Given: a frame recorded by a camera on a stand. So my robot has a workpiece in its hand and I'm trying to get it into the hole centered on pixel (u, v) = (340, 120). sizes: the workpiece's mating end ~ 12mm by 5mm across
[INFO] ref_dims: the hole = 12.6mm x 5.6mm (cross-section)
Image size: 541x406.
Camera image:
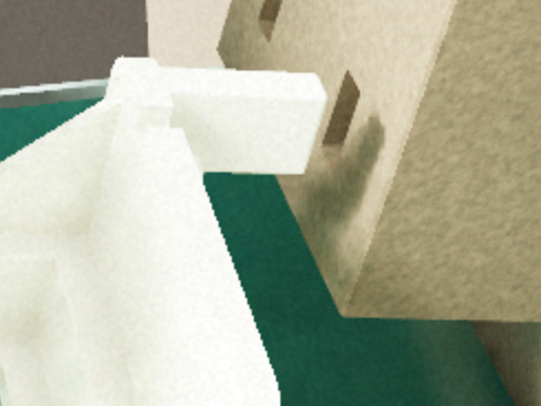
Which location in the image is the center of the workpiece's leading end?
[311, 124]

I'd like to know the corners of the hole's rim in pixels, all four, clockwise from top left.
[347, 67], [361, 92], [333, 173], [320, 147]

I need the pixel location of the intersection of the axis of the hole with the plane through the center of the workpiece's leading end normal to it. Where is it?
[268, 116]

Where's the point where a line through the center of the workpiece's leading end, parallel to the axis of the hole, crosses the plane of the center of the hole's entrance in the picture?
[386, 128]

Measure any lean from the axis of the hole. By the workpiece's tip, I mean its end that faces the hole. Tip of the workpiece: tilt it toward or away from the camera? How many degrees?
Away, 1.6°

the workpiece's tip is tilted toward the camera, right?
yes

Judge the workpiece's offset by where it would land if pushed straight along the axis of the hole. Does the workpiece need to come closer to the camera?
No.

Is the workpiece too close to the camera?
Yes.

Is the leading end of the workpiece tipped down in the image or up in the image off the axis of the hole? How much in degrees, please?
up, 1.0 deg

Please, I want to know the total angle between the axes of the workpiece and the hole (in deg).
1.9 deg
